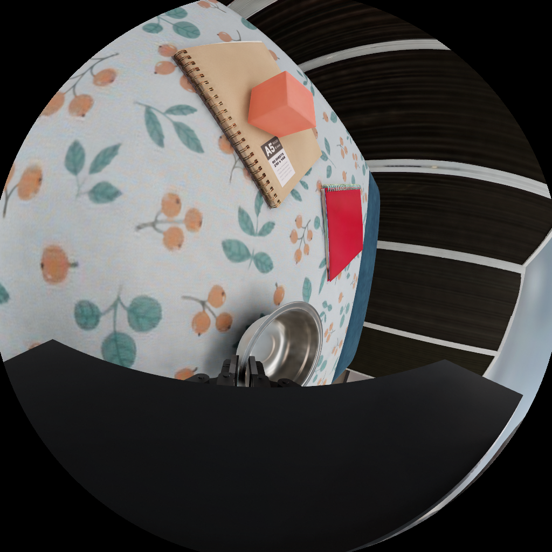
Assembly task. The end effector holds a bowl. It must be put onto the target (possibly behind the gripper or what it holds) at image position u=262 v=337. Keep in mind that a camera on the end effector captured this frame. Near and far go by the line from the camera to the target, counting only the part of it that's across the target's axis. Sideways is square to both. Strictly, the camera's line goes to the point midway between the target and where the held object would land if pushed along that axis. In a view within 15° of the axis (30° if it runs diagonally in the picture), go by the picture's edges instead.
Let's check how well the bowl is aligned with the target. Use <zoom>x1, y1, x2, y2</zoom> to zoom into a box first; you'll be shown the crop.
<zoom>180, 190, 420, 430</zoom>
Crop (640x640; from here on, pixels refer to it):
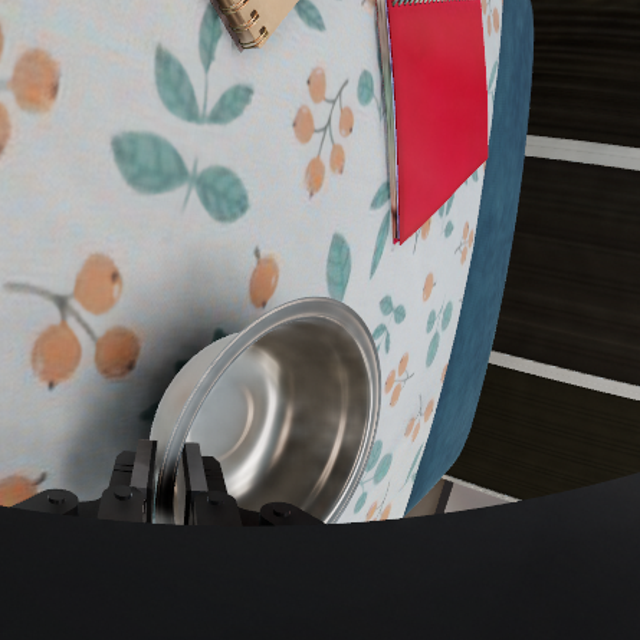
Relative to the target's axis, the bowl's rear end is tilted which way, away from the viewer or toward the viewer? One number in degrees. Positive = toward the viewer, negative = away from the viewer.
7
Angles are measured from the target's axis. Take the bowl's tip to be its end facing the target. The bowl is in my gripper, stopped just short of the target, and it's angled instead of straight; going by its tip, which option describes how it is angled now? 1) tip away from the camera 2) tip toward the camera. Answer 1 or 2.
1
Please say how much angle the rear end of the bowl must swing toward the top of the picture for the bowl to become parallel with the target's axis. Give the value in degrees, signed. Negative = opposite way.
-1
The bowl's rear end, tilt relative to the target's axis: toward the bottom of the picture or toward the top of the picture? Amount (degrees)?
up, 1°
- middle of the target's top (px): [219, 392]
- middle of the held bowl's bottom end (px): [217, 421]
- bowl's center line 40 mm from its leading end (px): [283, 453]
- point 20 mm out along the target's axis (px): [252, 408]
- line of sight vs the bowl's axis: 48°
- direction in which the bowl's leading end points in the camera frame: [-0.71, -0.08, 0.70]
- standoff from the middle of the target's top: 6.5 mm
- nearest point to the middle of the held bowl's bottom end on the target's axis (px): [230, 397]
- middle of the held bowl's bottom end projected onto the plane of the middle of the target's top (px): [207, 416]
